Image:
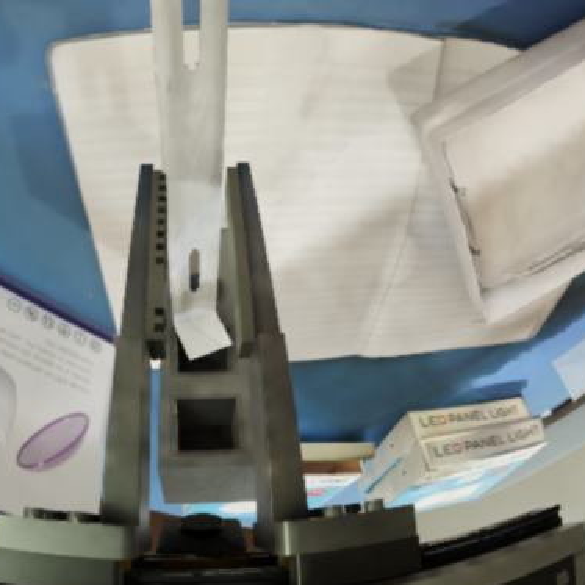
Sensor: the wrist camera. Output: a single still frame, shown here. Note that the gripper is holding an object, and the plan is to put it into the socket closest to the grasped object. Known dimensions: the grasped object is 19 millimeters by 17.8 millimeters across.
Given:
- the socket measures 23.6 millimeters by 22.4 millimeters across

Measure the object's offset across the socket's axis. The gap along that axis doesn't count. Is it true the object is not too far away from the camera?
No

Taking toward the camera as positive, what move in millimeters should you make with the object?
3 mm

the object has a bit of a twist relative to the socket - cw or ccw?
ccw

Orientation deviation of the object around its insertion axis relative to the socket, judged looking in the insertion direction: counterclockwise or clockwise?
counterclockwise

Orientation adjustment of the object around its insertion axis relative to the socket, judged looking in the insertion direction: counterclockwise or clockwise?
clockwise

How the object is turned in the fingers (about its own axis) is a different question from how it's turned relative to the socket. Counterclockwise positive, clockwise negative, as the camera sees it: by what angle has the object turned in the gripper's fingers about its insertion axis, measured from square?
21.5°

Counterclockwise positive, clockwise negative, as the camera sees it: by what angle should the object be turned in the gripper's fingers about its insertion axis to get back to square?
-21.5°

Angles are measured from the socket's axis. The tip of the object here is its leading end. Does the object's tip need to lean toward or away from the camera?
It needs to lean toward the camera.
